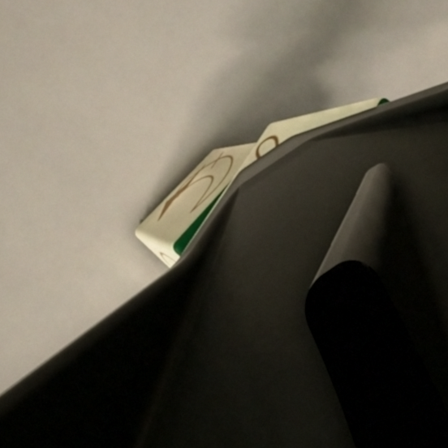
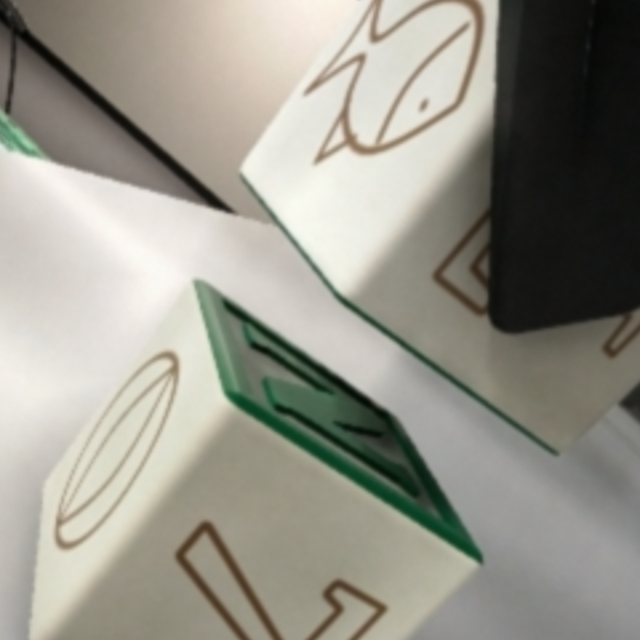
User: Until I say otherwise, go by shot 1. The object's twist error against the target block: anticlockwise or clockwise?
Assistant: The twist error is anticlockwise.

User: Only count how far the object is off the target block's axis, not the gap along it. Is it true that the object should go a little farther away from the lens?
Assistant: Yes

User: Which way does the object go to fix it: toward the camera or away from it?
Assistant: Away from the camera, 2.9 mm.

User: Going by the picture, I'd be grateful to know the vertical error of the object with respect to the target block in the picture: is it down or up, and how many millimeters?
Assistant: Up, 1.7 mm

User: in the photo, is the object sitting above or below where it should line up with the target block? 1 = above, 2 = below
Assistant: 1
